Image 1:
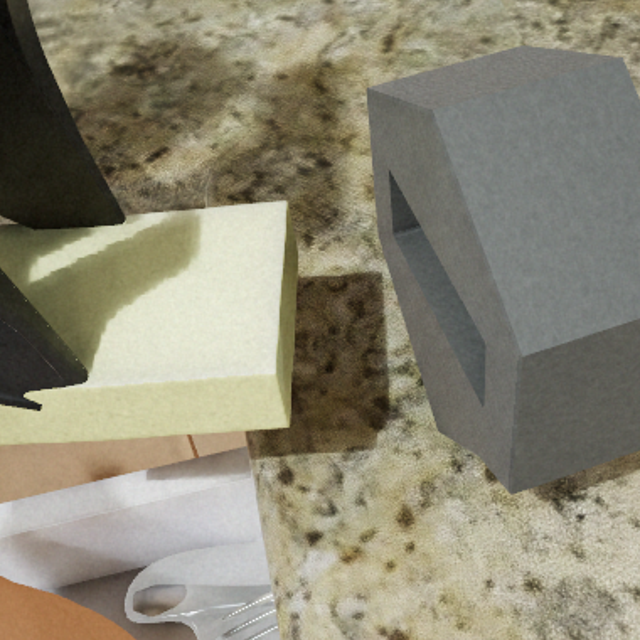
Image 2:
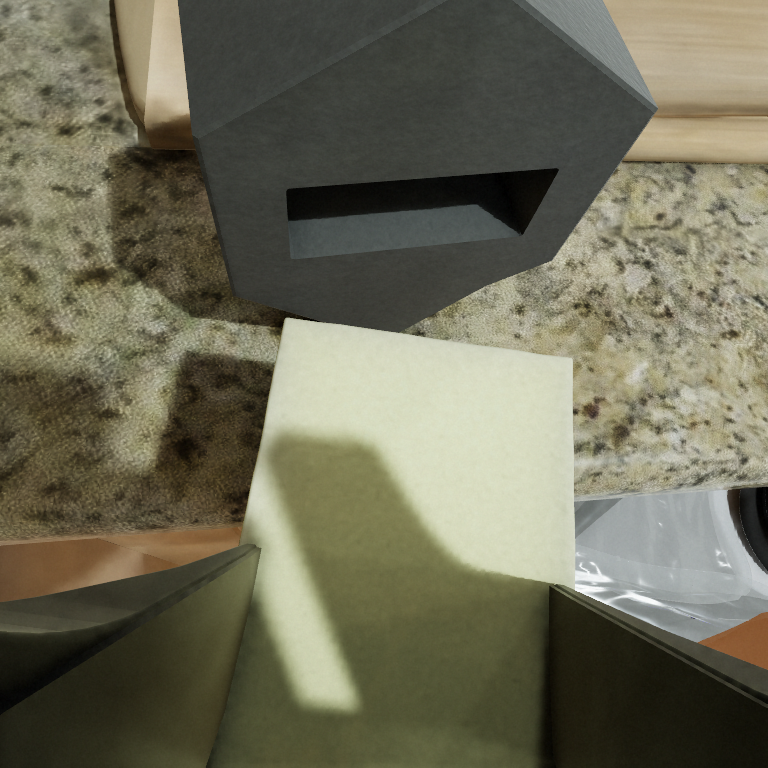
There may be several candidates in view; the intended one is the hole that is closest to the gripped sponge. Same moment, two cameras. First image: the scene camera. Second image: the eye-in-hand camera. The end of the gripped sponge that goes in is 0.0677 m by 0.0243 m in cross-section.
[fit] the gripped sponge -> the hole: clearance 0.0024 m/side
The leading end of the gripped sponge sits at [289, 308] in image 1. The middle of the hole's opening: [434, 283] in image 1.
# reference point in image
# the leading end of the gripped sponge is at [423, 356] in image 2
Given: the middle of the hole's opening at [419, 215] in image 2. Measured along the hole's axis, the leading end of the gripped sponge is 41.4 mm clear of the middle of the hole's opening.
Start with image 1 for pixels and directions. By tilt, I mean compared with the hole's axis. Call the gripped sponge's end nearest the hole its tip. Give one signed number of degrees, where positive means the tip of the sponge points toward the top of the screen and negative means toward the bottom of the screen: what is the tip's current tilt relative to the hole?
-13

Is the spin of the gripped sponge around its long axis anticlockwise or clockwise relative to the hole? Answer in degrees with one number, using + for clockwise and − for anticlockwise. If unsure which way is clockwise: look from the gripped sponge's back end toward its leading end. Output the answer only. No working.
-3

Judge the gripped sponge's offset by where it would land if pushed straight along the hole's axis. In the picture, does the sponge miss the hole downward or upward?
It misses upward in the picture.

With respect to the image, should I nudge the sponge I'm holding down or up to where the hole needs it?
down

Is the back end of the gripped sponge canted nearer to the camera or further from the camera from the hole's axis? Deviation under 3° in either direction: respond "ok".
Further

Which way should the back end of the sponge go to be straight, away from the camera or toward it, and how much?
Toward the camera, 14 degrees.

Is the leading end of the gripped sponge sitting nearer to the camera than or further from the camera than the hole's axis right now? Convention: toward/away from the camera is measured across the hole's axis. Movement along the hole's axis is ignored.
Further

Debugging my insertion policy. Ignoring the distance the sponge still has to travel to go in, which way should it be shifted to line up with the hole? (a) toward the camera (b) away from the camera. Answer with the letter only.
a
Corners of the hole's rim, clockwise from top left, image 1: [388, 168], [486, 344], [484, 409], [393, 235]
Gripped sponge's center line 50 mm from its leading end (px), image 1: [119, 320]
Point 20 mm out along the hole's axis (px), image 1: [368, 304]
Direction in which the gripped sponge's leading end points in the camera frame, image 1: [0.99, -0.07, -0.08]
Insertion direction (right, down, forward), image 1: [0.94, -0.29, 0.16]
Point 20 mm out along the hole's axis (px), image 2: [437, 277]
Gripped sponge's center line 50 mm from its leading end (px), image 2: [401, 566]
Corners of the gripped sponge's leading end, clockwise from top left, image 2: [284, 314], [574, 356], [538, 391], [292, 356]
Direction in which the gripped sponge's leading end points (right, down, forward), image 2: [0.12, -0.93, 0.36]
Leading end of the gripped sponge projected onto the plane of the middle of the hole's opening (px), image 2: [388, 222]
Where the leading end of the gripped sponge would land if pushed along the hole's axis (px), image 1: [423, 267]

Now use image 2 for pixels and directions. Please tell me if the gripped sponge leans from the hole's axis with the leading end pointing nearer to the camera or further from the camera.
Further
